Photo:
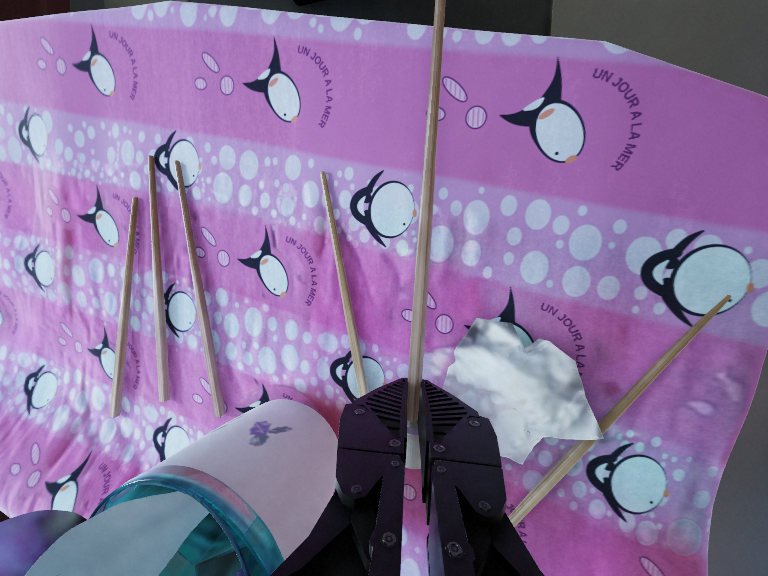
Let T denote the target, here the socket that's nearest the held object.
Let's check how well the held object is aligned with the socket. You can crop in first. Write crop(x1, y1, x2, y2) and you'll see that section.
crop(350, 370, 450, 470)
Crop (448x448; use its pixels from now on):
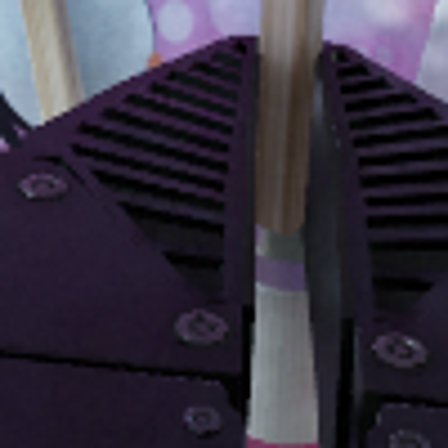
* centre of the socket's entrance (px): (288,243)
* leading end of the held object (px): (278,229)
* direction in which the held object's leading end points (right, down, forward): [-0.05, 0.99, 0.15]
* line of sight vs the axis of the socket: 56.8 deg
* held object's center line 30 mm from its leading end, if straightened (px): (288,21)
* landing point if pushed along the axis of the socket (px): (277,249)
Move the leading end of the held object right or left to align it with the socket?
right
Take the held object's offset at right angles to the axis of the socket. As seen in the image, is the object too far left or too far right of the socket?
Too far left
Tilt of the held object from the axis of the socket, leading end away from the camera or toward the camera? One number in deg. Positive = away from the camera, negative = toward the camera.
+0.9
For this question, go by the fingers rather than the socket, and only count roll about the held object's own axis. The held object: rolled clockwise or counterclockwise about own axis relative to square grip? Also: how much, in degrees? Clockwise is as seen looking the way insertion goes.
Hard to tell from this view: somewhere between 31.0 deg clockwise and 4.0 deg counterclockwise. A closer look or another angle would help.
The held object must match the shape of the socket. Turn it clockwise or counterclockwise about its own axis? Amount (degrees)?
Can't tell exactly from this view: probably between 4.0 deg counterclockwise and 38.0 deg counterclockwise. I'd look again from closer, or from another side.
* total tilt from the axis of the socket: 1.3 deg
